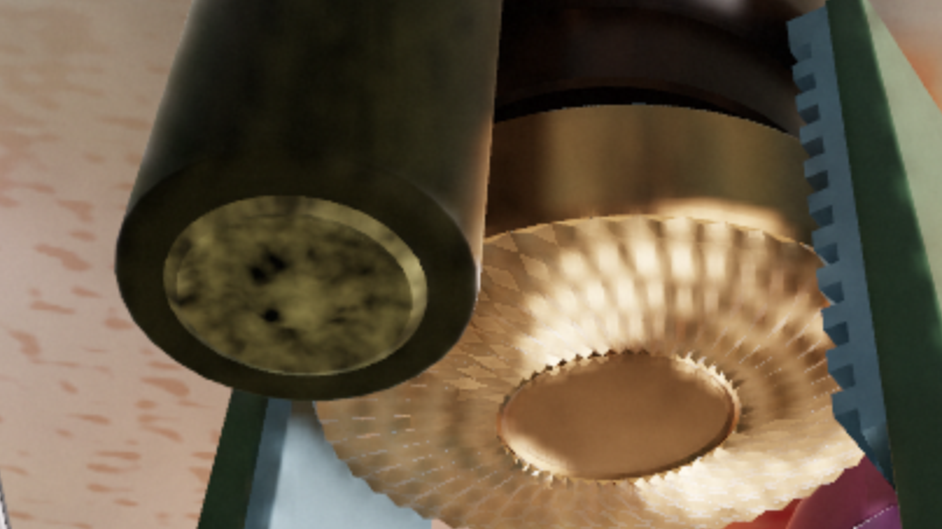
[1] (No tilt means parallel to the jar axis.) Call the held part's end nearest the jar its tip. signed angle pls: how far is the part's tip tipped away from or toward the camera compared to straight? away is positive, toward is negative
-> -8°
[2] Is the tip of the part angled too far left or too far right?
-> Too far left
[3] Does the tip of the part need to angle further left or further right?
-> Further right
